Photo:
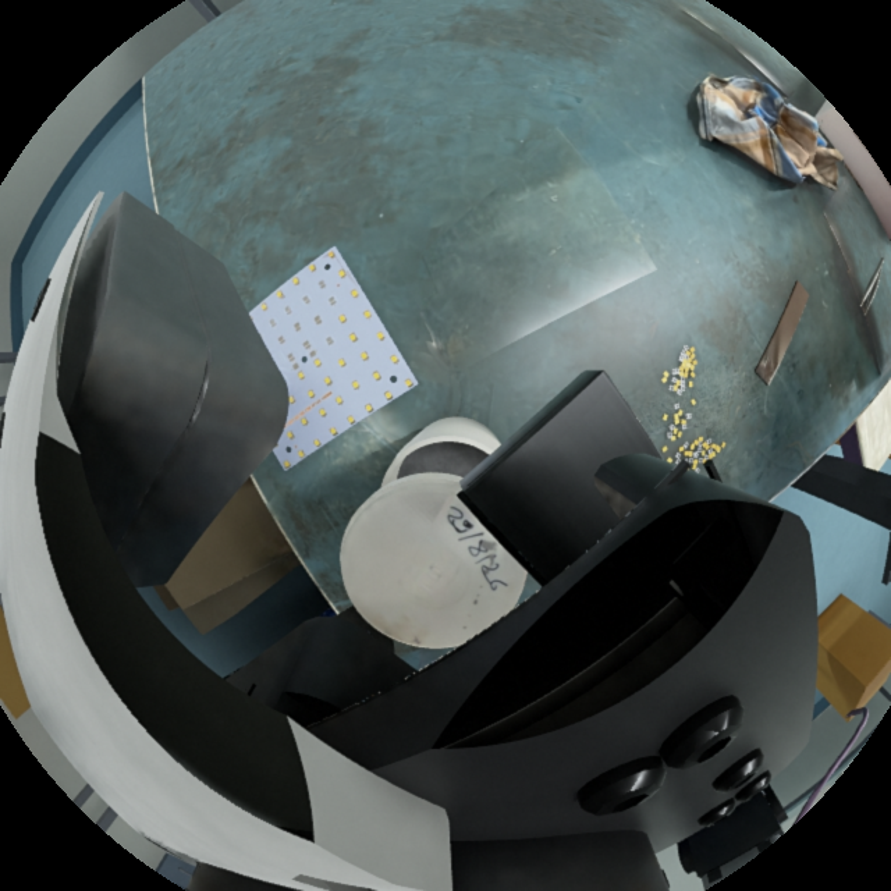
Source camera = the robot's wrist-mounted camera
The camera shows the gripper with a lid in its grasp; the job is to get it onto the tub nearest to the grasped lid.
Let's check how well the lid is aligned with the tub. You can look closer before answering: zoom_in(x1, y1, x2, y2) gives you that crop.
zoom_in(250, 300, 630, 680)
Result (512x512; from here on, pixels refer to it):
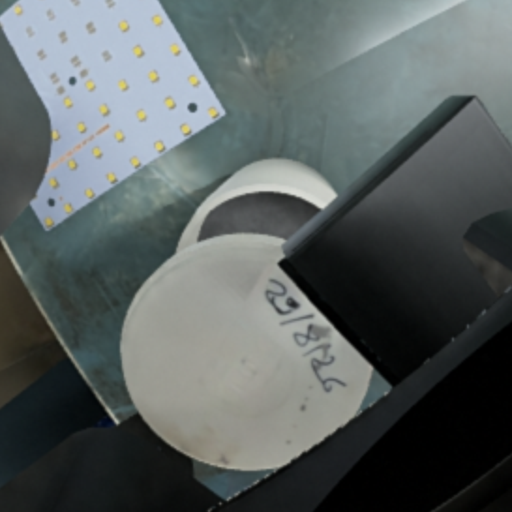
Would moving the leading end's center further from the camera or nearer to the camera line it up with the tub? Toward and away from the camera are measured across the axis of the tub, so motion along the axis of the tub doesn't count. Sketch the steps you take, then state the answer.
Leading end at x=247, y=347, tub at x=267, y=279
Gap along the axis ≈ 11.6 mm
Pushed straight on, it lands at x=251, y=328
Its miss has a component of 51.5 px further from the camera
Scale that way ≈ 3.24 px/mm
Offset = 51.5 / 3.24 = 15.9 mm
Final answer: Nearer
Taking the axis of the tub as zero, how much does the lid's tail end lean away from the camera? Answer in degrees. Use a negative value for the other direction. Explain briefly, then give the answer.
If it were straight, the lid would be seen about 29° from end-on
It's seen about 25° from end-on
Its tail end leans 29 - 25 = 4° nearer to the camera, so its leading end points further from the camera
Final answer: -4
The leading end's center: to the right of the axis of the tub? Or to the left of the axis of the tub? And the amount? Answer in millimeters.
1.6 mm left
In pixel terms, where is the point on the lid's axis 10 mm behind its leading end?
x=245, y=364
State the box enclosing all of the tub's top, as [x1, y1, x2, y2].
[174, 184, 363, 363]
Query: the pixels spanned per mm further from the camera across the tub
3.4
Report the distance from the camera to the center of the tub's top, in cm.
13.3 cm
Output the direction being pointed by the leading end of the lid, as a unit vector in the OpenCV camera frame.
[0.03, -0.12, 0.99]
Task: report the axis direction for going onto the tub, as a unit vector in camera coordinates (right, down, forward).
[0.07, -0.17, 0.98]
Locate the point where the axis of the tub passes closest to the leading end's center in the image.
x=264, y=295
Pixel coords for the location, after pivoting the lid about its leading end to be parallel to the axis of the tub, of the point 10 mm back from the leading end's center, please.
x=243, y=366
